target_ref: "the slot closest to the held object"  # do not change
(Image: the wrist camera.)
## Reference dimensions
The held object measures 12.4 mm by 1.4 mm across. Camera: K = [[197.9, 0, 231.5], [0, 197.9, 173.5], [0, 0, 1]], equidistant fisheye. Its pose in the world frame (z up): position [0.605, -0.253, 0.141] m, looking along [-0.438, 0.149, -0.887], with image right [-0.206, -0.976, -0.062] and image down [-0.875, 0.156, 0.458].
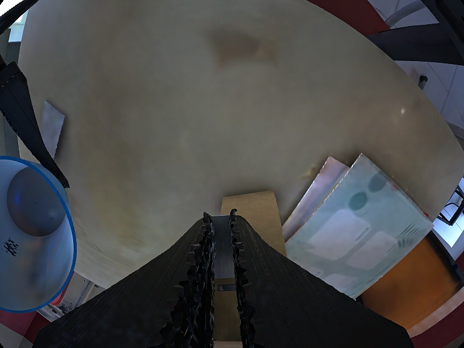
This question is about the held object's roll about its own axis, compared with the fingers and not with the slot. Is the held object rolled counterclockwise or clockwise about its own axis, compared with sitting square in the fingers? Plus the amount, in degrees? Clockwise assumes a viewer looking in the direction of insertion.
Counterclockwise, 1°
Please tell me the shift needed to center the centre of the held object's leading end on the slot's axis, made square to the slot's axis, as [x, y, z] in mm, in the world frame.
[0.0, -1.5, -0.1]
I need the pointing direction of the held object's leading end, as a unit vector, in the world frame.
[-0.87, 0.08, 0.49]
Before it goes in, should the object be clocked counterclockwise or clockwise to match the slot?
clockwise
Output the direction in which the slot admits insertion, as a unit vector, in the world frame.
[-1.00, 0.00, 0.00]
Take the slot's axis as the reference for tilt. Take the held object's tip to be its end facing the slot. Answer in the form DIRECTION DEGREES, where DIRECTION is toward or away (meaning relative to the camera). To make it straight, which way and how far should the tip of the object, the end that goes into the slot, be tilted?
away 26
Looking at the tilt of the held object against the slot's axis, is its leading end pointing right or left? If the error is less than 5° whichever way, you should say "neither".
Left
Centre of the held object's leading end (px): (226, 277)
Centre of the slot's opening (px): (234, 287)
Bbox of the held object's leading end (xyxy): [213, 276, 239, 279]
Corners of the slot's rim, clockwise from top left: (220, 285), (248, 283), (248, 289), (220, 290)
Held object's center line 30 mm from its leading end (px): (221, 217)
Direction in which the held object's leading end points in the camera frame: [0.07, 1.00, -0.04]
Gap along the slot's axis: 9.9 mm
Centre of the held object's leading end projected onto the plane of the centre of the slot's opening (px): (231, 287)
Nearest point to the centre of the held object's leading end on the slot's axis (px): (229, 277)
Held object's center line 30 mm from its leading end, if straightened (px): (209, 235)
